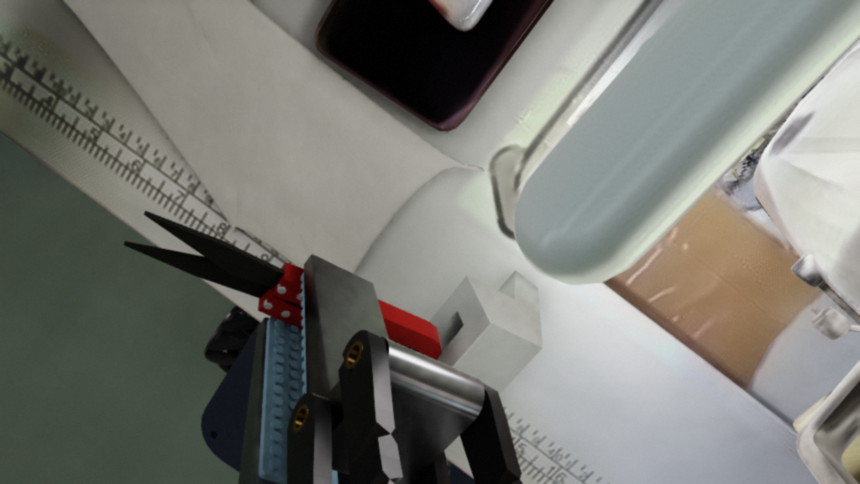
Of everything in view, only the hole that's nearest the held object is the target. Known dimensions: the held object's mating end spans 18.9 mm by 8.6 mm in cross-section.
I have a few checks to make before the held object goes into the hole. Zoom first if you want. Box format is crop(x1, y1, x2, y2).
crop(340, 270, 500, 430)
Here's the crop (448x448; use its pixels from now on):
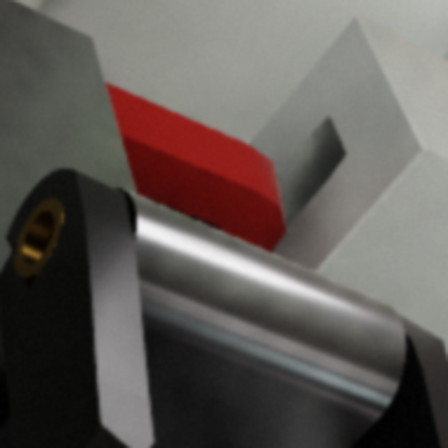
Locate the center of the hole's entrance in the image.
(293,186)
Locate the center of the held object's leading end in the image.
(264,231)
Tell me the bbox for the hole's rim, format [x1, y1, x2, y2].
[241, 112, 348, 261]
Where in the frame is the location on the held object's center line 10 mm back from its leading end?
(204,207)
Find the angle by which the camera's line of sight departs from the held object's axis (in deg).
55
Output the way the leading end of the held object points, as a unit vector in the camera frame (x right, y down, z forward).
[0.77, 0.40, 0.50]
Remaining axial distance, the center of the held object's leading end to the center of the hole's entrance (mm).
1.3 mm
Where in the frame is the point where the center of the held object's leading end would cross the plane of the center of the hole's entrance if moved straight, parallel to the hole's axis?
(271,234)
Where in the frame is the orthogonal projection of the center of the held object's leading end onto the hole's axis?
(285,183)
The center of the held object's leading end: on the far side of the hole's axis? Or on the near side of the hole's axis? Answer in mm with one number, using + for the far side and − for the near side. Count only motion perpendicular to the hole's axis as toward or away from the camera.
+0.2
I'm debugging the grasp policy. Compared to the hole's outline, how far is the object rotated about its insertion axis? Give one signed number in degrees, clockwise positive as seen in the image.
12°
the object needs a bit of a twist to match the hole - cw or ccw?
ccw
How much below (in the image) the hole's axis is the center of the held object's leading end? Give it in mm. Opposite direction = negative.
+6.9
